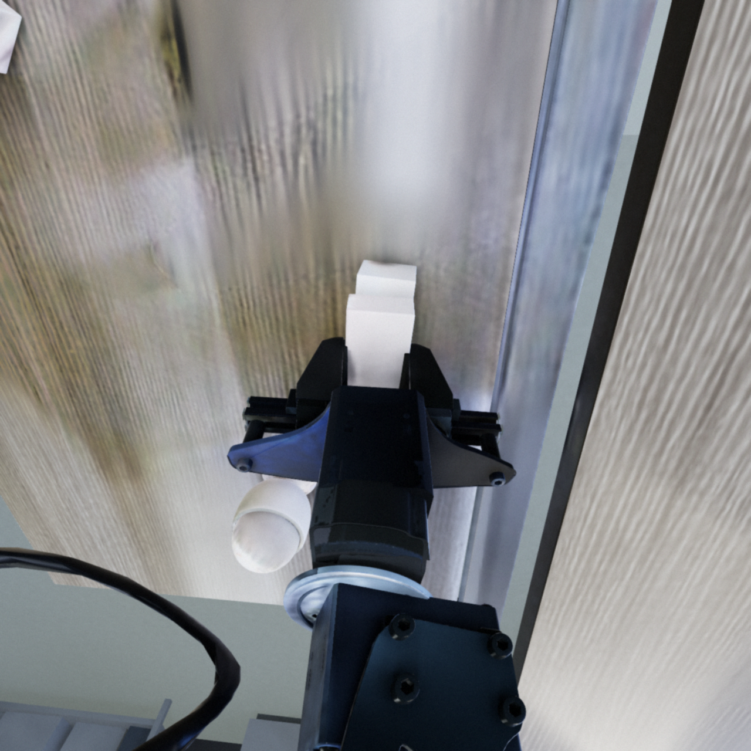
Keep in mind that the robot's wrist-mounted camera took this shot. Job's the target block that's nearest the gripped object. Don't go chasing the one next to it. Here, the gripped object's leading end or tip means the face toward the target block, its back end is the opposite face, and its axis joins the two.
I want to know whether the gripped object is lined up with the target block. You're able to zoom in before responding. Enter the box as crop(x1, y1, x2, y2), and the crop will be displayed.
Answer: crop(280, 190, 510, 420)
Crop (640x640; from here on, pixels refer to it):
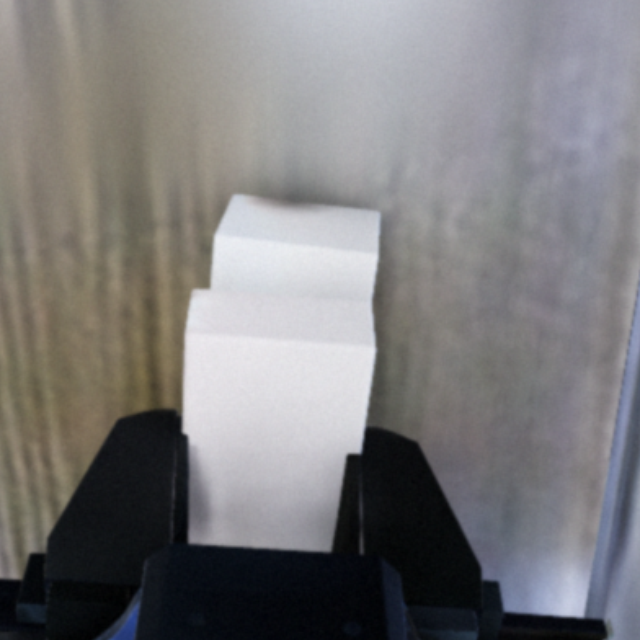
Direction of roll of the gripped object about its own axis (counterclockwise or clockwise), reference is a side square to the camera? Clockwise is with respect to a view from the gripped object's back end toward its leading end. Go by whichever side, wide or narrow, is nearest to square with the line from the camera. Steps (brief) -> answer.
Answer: Across its leading end, its midline runs from (187, 438) to (351, 449)
Square to the camera, that would run from (187, 440) to (351, 446)
So it's rolled about 2° clockwise
=> clockwise
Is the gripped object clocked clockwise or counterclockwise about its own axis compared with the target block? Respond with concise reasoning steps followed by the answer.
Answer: Across its leading end, its midline runs from (187, 438) to (351, 449)
Matched to the target block, that would run from (187, 436) to (351, 451)
So it's rolled about 2° counterclockwise
=> counterclockwise
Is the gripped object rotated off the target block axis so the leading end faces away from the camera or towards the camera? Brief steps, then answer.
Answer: If it were straight, the gripped object would be seen about 27° from end-on
It's seen about 35° from end-on
Its back end leans 35 - 27 = 8° away from the camera, so its leading end points towards the camera
=> towards
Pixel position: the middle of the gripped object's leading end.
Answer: (269, 443)
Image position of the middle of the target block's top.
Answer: (279, 397)
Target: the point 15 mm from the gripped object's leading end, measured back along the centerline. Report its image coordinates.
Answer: (267, 495)
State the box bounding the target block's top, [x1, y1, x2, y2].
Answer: [192, 235, 379, 539]
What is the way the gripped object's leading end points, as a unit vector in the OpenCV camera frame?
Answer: [0.02, -0.62, 0.78]
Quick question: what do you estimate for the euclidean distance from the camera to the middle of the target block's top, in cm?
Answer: 22.3 cm
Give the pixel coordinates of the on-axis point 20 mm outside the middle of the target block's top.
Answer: (269, 443)
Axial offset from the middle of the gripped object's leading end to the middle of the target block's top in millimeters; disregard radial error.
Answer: 19.8 mm
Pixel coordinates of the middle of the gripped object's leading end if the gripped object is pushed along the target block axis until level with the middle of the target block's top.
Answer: (278, 397)
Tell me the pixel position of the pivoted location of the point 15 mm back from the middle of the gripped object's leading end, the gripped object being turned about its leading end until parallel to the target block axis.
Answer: (261, 483)
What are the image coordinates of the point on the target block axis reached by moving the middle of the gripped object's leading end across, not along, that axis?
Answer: (270, 443)
